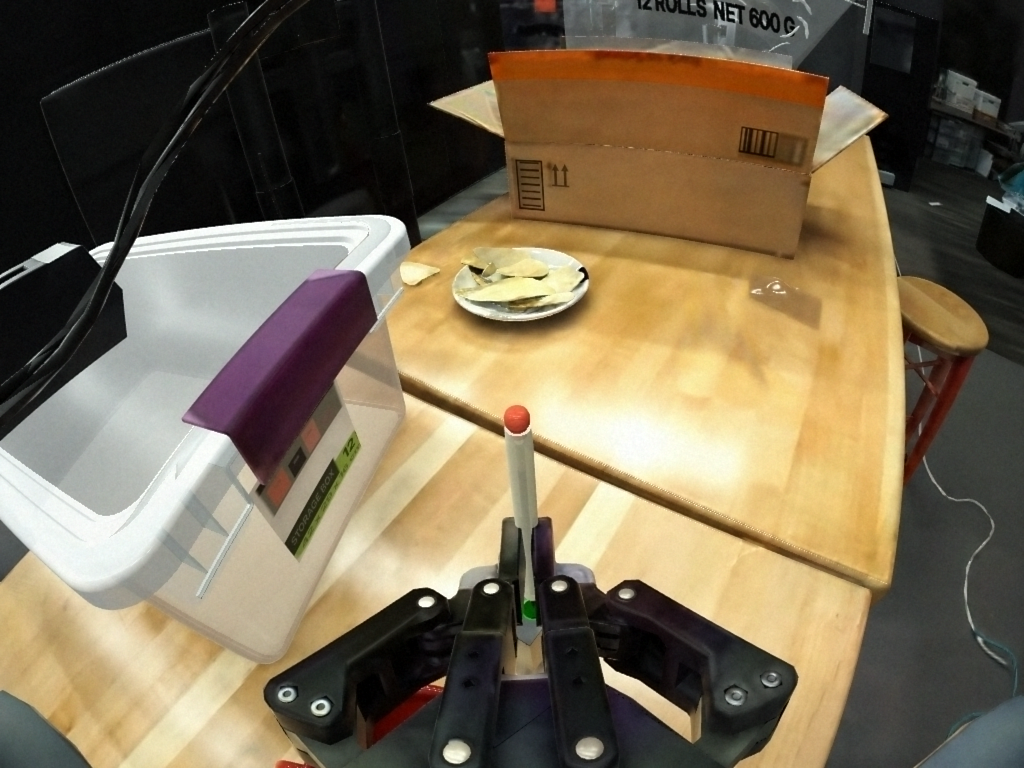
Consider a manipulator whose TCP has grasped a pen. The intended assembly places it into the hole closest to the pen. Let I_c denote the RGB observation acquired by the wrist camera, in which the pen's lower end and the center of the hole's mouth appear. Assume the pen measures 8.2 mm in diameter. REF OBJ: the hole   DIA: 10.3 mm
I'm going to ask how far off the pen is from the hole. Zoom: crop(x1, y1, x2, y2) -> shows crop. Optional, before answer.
crop(480, 540, 580, 640)
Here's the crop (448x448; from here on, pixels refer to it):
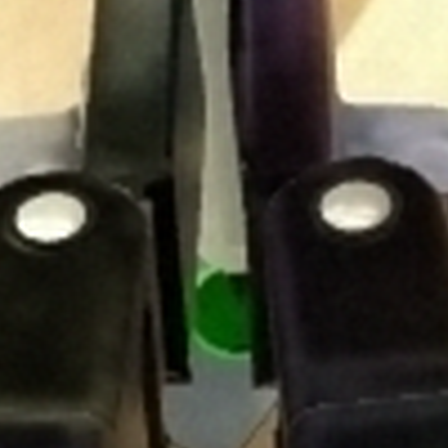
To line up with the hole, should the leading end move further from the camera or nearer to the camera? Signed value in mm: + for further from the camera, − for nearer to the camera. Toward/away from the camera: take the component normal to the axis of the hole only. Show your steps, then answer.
Leading end at (241, 300), hole at (239, 308)
Gap along the axis ≈ 2.3 mm
Pushed straight in, it lands at (242, 308)
Its miss has a component of 0.1 px further from the camera
Scale that way ≈ 8.48 px/mm
Offset = 0.1 / 8.48 = 0.0 mm
=> 0.0
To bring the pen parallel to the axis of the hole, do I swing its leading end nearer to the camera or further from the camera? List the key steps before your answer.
If it were straight, the pen would be seen about 22° from end-on
It's seen about 25° from end-on
Its rear end leans 25 - 22 = 3° further from the camera, so its leading end points nearer to the camera
=> Further
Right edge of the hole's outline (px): (287, 303)
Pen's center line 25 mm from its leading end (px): (231, 195)
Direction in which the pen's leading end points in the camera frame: [0.07, 0.77, 0.63]
